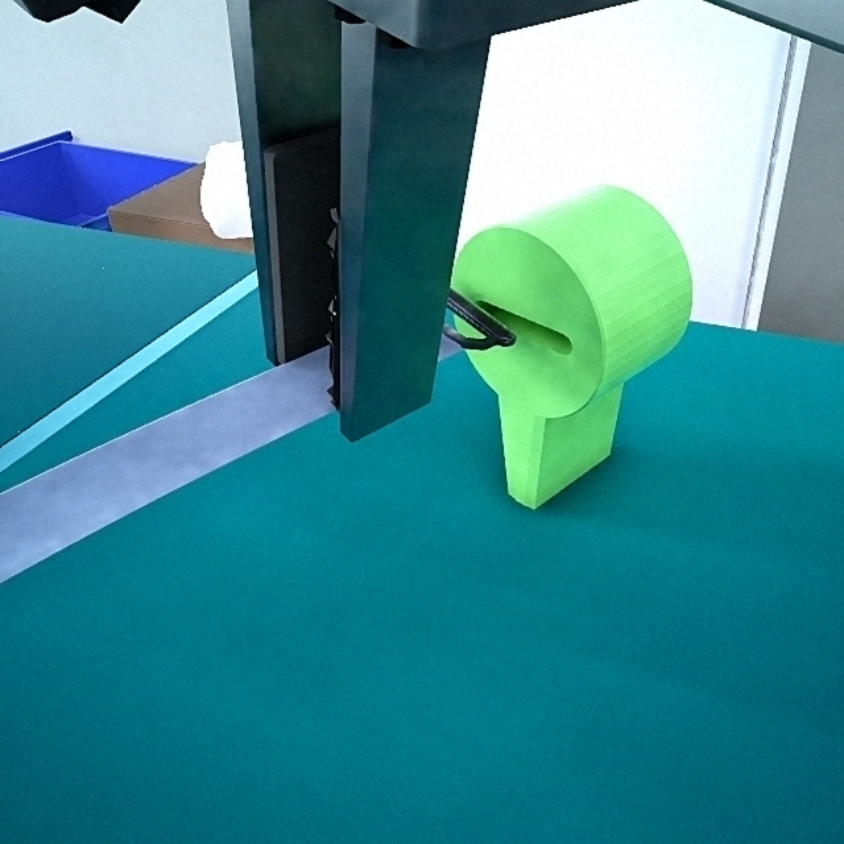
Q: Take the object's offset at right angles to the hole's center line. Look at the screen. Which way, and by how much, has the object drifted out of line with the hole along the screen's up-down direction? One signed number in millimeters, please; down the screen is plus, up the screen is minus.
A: -8.1 mm
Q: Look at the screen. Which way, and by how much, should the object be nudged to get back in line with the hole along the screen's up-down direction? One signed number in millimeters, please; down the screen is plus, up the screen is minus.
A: +8.1 mm
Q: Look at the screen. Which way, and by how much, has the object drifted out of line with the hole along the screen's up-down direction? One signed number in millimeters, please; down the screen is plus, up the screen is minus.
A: -8.1 mm
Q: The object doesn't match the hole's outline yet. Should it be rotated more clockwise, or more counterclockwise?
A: It should be rotated more counterclockwise.
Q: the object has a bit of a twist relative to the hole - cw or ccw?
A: cw
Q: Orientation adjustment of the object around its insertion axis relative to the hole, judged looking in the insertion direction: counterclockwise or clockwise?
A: counterclockwise
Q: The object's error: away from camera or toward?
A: Away from the camera.
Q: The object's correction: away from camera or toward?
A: Toward the camera.
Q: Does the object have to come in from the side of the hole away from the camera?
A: Yes
